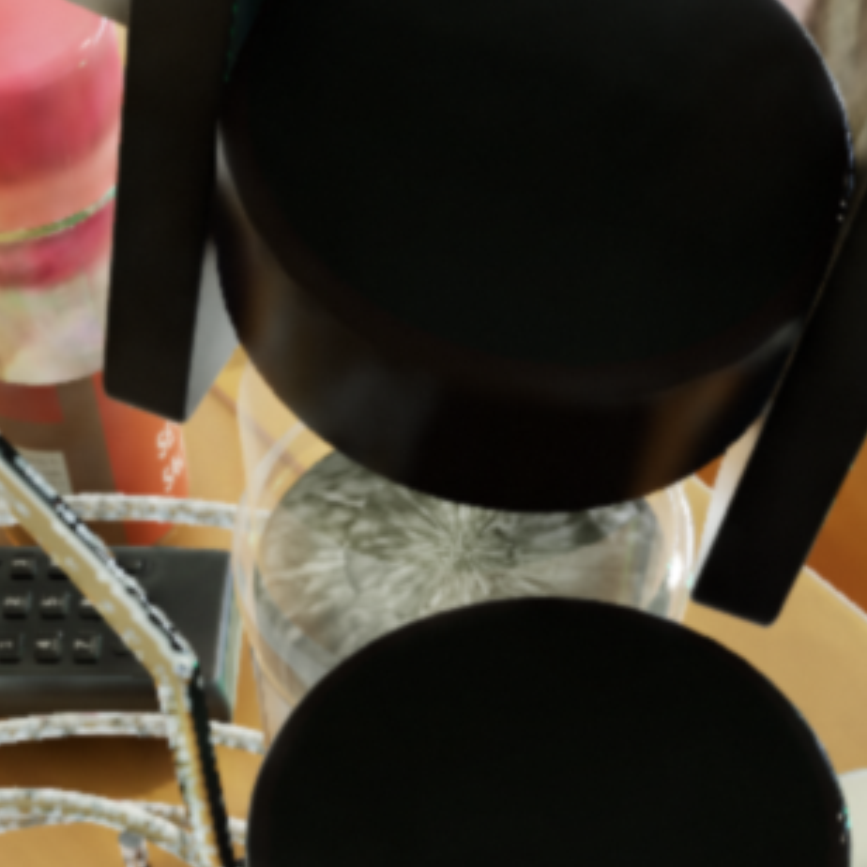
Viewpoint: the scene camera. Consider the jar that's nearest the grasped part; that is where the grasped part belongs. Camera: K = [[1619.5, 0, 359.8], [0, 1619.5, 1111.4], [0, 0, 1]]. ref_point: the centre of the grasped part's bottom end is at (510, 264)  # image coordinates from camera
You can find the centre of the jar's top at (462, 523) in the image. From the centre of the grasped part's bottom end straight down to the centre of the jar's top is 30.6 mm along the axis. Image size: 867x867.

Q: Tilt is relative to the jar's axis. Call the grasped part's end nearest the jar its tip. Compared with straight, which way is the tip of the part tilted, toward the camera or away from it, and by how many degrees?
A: Away from the camera, 8.4°
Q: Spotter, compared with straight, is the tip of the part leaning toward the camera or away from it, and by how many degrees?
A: Away from the camera, 8.4°
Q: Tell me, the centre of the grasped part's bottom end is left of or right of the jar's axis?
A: Right
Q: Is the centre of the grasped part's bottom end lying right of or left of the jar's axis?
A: Right
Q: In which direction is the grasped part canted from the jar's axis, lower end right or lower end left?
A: Left
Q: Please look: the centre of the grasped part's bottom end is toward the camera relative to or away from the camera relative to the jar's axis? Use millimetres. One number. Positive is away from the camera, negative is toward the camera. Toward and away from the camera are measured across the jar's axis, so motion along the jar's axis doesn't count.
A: -4.3
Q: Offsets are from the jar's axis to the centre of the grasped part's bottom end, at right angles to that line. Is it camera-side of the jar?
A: Yes.
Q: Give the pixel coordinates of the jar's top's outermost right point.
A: (697, 528)
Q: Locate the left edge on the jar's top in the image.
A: (231, 519)
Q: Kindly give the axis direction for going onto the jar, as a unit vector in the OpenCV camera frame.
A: [0.04, 0.43, 0.90]
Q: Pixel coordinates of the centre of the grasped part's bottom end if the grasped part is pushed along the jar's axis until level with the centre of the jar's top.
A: (494, 559)
